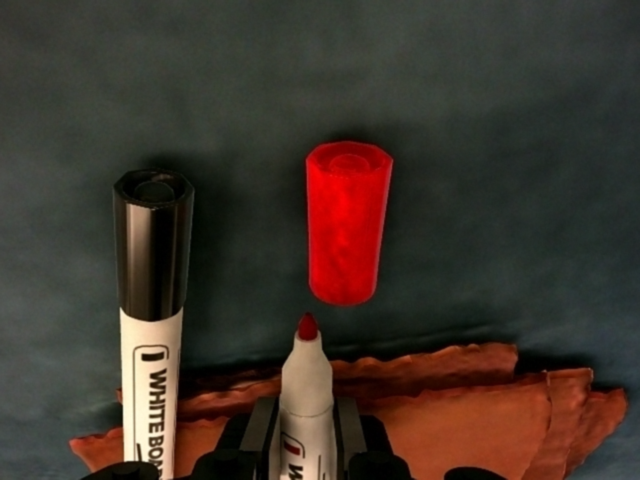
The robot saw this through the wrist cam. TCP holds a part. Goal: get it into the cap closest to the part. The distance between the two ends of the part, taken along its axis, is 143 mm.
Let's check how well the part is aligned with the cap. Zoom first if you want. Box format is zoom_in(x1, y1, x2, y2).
zoom_in(180, 210, 410, 440)
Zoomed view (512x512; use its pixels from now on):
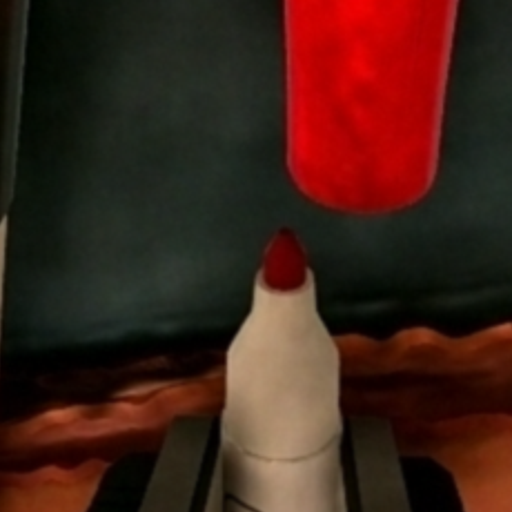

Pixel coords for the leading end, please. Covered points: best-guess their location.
(285, 232)

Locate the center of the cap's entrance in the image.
(362, 167)

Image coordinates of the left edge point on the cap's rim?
(297, 164)

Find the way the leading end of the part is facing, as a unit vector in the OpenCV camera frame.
[0.03, -0.90, -0.44]

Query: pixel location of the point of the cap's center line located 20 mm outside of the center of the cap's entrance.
(354, 311)

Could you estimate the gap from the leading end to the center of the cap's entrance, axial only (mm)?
11 mm

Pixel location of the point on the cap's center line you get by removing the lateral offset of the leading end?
(357, 249)

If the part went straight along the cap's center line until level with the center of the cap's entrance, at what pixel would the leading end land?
(286, 150)

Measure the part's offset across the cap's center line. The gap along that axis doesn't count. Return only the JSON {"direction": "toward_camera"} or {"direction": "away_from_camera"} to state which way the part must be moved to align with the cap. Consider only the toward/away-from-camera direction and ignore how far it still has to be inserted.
{"direction": "toward_camera"}

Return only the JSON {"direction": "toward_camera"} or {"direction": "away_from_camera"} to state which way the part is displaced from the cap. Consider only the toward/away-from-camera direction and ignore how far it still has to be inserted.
{"direction": "away_from_camera"}

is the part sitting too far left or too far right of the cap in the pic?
too far left

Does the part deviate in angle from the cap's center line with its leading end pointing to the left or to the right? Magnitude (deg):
0°

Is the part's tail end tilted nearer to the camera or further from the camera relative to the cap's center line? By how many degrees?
nearer, 7°

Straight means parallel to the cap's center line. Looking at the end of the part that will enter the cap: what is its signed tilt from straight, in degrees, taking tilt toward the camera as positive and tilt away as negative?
-7°
